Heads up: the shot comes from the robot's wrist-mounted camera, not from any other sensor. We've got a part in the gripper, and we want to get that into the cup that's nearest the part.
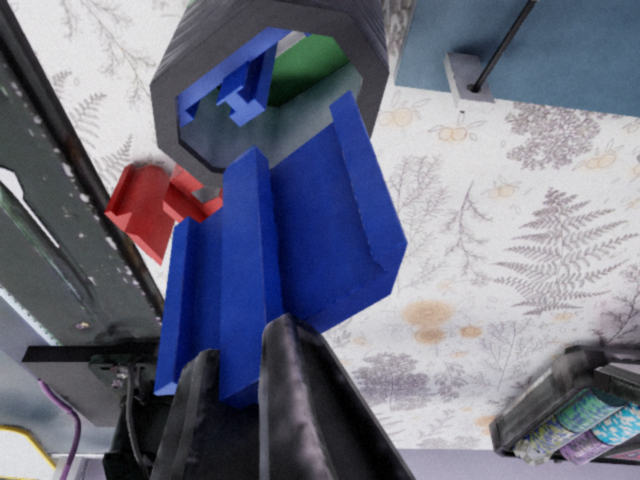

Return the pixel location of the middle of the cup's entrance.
[264, 113]
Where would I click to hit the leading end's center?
[260, 170]
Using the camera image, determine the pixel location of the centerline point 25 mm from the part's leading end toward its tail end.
[264, 225]
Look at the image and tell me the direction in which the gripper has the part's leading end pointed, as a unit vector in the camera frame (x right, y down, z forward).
[-0.13, -0.70, 0.70]
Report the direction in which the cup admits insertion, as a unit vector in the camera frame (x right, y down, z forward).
[0.03, -0.76, 0.65]
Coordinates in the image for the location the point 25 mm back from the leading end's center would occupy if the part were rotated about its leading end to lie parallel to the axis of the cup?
[250, 231]
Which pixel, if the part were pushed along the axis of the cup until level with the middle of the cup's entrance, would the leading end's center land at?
[274, 88]
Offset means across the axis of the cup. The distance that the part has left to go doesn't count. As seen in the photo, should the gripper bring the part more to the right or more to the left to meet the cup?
It should bring it more to the left.
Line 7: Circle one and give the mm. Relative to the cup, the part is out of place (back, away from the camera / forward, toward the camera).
Forward, toward the camera, 11.9 mm
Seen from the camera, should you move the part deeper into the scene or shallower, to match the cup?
Deeper
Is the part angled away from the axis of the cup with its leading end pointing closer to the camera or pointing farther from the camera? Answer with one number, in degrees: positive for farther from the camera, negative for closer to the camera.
+6.5
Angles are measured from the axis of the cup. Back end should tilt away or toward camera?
away
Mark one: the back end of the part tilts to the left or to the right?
right
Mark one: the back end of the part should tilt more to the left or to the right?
left
